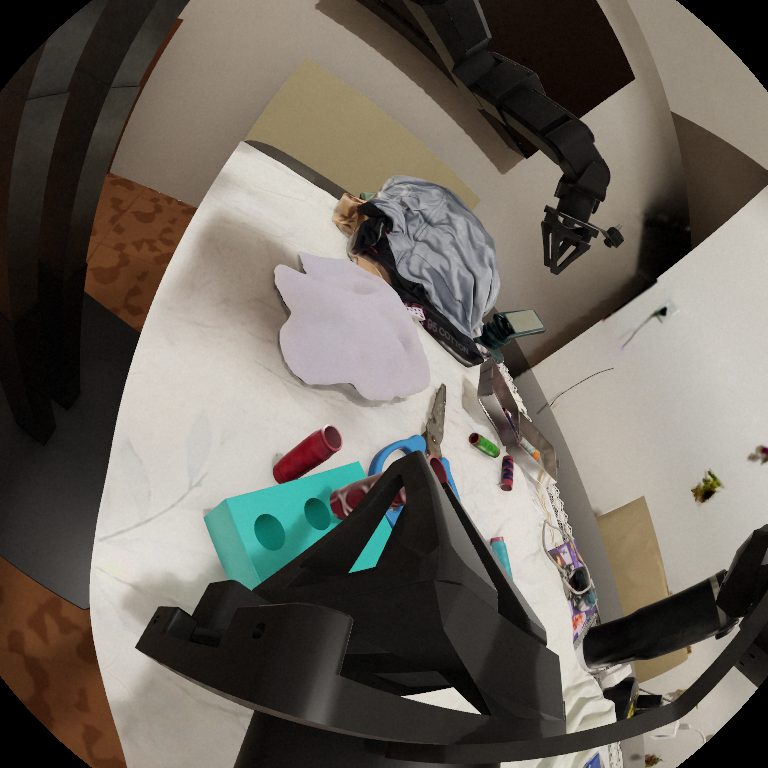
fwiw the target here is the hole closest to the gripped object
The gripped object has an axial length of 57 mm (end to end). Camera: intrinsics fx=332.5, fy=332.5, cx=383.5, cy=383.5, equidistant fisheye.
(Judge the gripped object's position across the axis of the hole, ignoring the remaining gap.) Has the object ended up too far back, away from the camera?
Yes
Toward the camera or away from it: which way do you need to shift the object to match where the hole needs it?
Toward
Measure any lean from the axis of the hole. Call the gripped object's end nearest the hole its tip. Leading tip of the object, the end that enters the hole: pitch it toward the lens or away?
Away
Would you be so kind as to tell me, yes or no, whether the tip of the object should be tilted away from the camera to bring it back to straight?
Yes
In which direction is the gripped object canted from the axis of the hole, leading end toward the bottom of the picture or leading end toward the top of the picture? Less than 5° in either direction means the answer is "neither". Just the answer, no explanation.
up
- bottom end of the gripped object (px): (339, 505)
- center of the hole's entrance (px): (317, 513)
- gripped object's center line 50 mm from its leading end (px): (424, 478)
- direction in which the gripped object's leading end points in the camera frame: [-0.74, 0.43, 0.52]
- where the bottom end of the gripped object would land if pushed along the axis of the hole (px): (327, 510)
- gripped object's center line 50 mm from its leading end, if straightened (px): (415, 468)
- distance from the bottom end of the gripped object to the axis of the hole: 6.8 mm
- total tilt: 7°
